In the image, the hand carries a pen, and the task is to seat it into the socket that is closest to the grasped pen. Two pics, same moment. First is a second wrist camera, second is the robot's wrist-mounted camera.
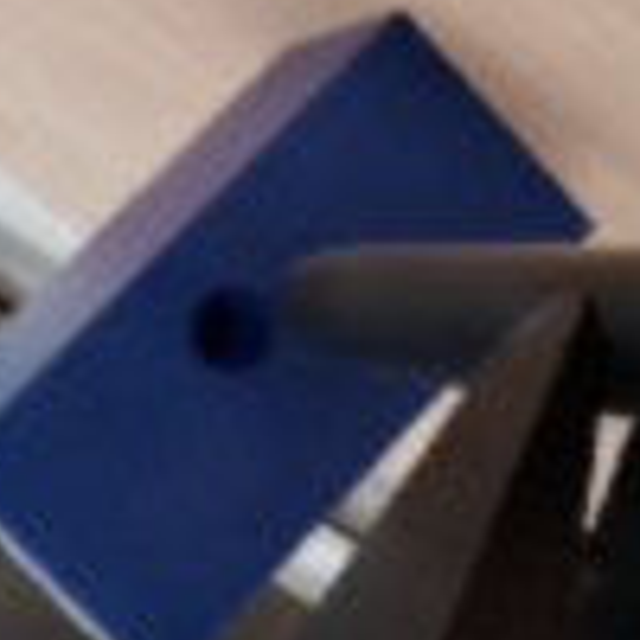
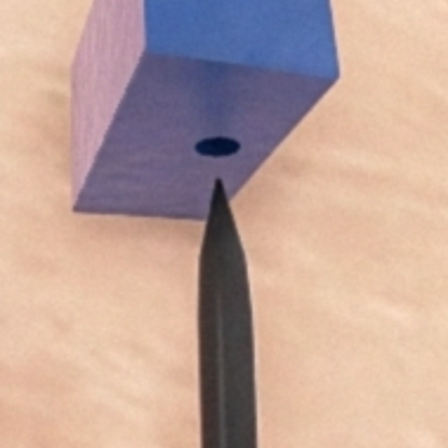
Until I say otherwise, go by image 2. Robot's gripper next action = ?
Shift the pen 3.1 mm toward the camera. Then slide it straight in.

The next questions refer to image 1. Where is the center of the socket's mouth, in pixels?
(231, 330)

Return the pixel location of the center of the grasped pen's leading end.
(263, 300)

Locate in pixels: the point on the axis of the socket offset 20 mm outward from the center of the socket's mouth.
(308, 340)

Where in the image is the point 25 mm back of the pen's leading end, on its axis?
(373, 309)

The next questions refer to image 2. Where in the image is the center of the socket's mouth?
(217, 147)

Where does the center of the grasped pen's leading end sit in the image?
(218, 179)

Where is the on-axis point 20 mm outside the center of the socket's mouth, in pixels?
(224, 261)

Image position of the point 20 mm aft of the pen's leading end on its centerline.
(223, 294)

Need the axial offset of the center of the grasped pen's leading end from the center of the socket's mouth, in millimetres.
4.4

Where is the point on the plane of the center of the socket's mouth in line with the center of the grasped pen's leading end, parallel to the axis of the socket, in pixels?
(217, 155)

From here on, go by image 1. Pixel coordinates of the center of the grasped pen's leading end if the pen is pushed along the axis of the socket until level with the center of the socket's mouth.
(248, 299)
